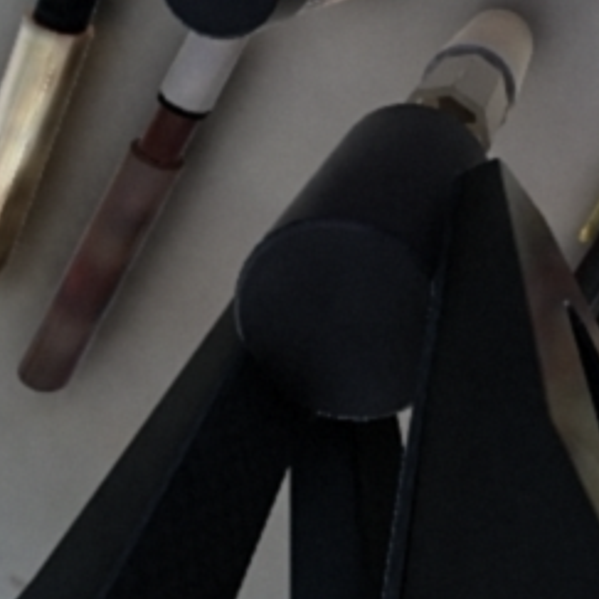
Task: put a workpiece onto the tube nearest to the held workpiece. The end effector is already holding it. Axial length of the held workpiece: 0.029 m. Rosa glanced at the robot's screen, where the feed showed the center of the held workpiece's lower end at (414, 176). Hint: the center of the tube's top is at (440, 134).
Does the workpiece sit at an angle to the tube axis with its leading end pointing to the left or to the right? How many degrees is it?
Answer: 0 deg

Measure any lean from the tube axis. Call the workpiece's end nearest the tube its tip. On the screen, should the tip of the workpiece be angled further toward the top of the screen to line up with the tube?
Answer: No

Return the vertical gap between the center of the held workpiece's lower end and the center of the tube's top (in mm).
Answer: 17.1

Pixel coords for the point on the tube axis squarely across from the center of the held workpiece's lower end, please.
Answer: (414, 175)

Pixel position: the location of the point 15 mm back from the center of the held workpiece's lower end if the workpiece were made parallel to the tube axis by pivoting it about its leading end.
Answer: (381, 228)

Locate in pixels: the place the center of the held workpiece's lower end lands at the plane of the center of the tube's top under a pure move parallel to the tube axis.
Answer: (440, 135)

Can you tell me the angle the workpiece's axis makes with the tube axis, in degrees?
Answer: 5
